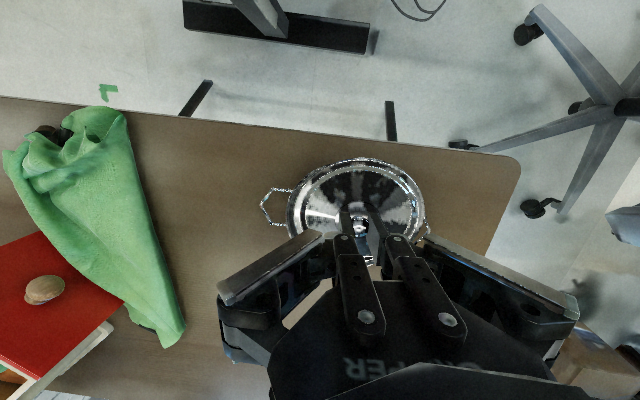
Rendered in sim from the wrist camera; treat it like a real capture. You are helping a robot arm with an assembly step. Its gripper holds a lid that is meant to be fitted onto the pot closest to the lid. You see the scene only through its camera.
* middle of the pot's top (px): (344,221)
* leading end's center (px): (357,218)
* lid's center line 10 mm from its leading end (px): (358,225)
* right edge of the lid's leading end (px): (423,211)
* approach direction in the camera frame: [0.07, -0.36, 0.93]
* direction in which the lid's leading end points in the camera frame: [0.07, -0.51, 0.86]
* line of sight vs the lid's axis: 35°
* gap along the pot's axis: 0.0100 m
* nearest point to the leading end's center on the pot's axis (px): (344,227)
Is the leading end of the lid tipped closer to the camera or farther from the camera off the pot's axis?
closer
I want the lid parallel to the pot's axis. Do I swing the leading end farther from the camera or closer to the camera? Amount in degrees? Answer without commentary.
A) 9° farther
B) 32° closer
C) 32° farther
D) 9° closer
A
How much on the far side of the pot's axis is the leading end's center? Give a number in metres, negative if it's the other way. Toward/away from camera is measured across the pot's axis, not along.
-0.0066
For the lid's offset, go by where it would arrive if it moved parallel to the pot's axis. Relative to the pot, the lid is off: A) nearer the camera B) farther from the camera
A
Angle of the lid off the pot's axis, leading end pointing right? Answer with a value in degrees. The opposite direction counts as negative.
1
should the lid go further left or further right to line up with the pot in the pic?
further left
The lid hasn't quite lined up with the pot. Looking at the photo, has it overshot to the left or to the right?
It has overshot to the right.
